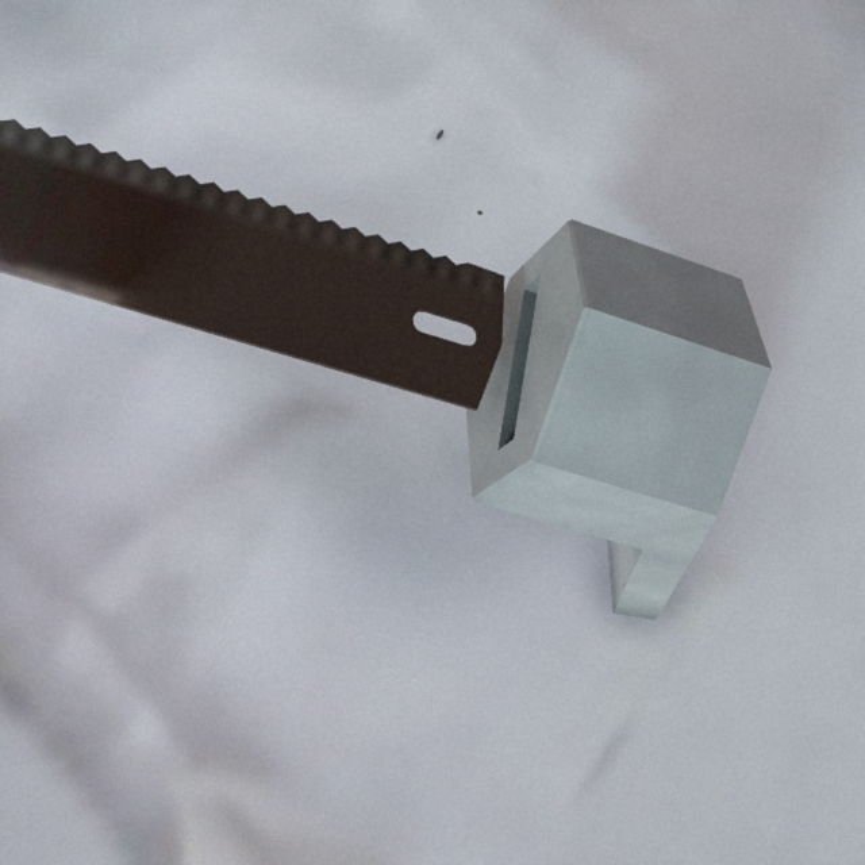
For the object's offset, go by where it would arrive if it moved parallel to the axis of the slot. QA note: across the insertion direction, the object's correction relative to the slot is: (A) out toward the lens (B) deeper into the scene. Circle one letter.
A

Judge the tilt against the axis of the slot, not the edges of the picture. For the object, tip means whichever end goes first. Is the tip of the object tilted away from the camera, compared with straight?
No

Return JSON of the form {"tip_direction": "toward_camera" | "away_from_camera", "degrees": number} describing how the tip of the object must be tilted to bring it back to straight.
{"tip_direction": "away_from_camera", "degrees": 3}

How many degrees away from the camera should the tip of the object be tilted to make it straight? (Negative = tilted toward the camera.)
3°

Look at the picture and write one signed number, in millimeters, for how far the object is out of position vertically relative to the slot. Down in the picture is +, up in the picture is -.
-2 mm

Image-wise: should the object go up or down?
Down
